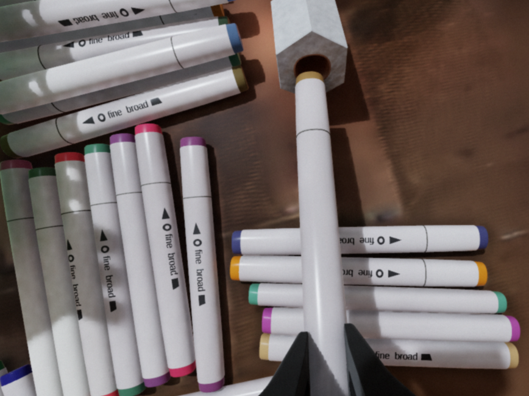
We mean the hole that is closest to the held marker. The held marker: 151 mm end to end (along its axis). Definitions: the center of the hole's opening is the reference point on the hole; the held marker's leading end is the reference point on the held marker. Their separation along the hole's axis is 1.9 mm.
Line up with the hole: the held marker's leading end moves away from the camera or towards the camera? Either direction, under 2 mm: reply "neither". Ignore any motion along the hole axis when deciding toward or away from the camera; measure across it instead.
Towards
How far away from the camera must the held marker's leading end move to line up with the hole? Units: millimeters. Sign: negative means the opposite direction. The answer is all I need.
-4.3
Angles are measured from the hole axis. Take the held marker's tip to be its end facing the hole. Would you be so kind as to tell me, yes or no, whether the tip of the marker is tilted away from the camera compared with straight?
No
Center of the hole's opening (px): (312, 69)
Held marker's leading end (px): (309, 80)
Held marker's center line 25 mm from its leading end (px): (312, 119)
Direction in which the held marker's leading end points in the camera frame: [-0.05, -0.93, 0.37]
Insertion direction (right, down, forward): [-0.11, -0.88, 0.45]
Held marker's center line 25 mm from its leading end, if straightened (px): (315, 115)
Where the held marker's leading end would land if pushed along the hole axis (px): (309, 77)
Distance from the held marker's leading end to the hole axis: 4.9 mm
